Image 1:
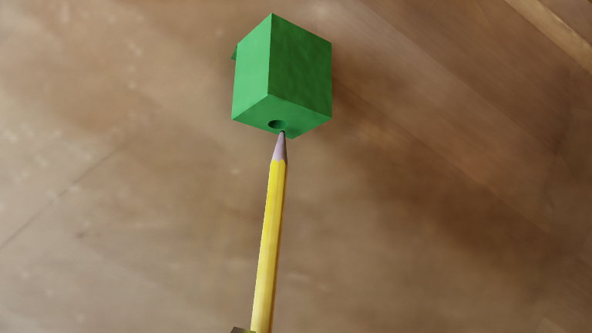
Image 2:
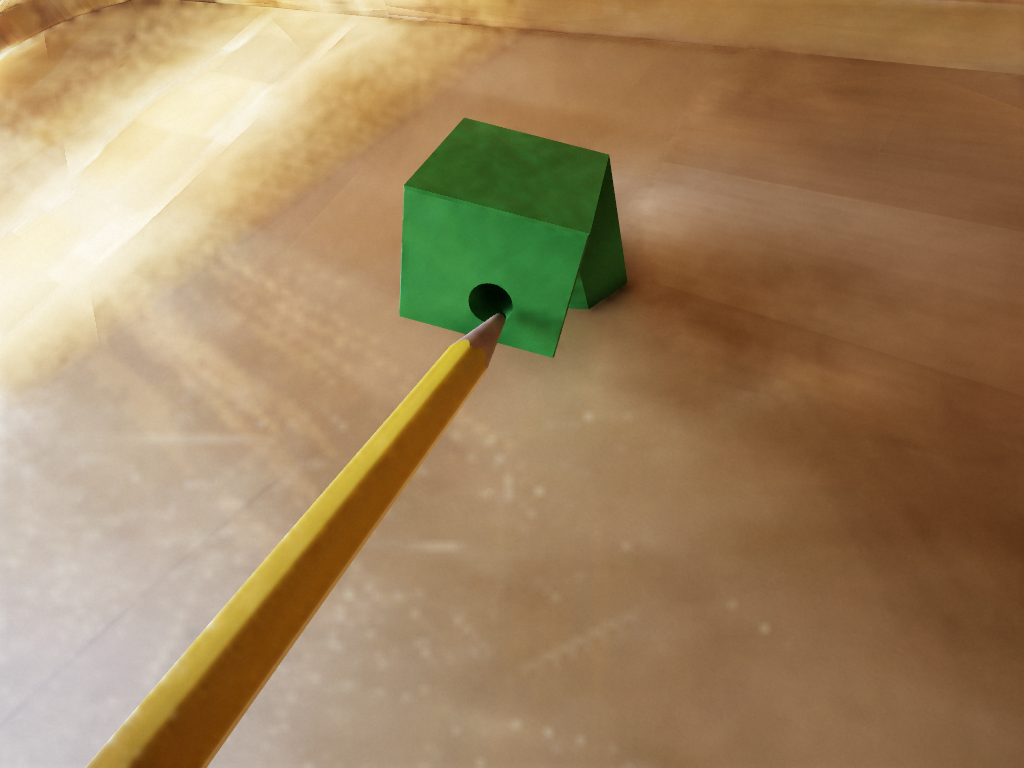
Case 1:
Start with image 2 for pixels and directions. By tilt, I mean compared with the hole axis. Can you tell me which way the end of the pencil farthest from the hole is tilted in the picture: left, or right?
Left
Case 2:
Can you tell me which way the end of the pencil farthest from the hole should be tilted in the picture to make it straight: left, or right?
Right
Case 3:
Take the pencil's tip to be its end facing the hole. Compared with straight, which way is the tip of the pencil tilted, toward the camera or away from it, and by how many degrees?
Away from the camera, 4°
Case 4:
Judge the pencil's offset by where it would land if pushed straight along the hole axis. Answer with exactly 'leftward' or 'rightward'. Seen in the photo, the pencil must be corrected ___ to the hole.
leftward
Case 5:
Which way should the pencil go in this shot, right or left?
It should go left.
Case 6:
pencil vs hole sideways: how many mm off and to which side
2.8 mm, right
